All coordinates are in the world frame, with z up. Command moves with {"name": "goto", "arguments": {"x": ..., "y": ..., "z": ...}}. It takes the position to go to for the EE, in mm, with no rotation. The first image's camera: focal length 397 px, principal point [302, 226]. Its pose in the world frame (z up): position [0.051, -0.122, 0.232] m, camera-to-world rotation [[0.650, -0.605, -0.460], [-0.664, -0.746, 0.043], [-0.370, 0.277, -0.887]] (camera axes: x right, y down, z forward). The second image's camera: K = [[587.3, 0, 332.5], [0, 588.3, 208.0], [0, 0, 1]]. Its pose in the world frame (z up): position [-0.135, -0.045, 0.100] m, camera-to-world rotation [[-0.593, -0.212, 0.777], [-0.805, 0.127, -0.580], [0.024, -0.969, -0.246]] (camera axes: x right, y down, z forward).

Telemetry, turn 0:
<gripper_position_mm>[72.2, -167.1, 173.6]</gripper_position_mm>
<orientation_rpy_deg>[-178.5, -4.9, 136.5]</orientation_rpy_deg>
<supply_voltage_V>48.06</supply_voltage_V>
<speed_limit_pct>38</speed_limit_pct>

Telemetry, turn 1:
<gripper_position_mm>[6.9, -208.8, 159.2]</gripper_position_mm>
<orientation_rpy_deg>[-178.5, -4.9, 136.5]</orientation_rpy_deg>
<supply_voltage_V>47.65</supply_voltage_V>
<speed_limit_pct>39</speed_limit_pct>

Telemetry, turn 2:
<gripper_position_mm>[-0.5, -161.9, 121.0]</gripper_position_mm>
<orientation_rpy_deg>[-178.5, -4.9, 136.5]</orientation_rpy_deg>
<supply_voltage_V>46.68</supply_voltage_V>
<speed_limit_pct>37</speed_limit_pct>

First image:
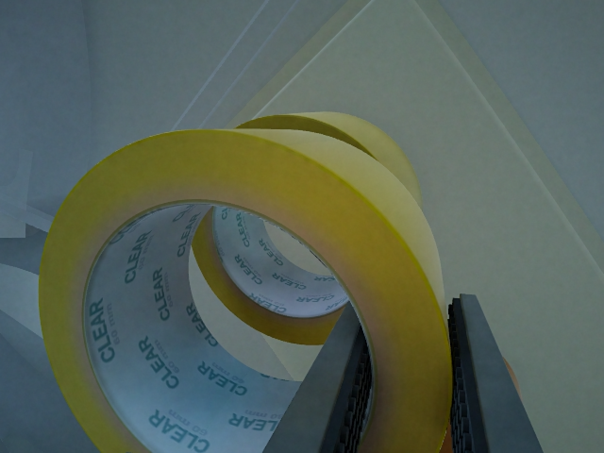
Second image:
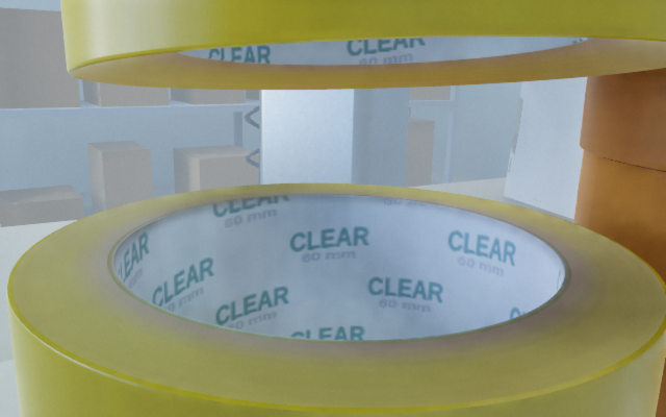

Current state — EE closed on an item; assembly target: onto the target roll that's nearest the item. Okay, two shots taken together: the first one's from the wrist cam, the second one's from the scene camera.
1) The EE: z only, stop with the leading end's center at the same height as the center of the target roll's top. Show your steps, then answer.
Now at [-0.5, -161.9, 121.0]
Move by [0.0, 0.0, -32.2]
x: -0.5 + 0.0 = -0.5
y: -161.9 + 0.0 = -161.9
z: 121.0 - 32.2 = 88.8
Answer: {"name": "goto", "arguments": {"x": -0.5, "y": -161.9, "z": 88.8}}
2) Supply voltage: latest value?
46.68 V
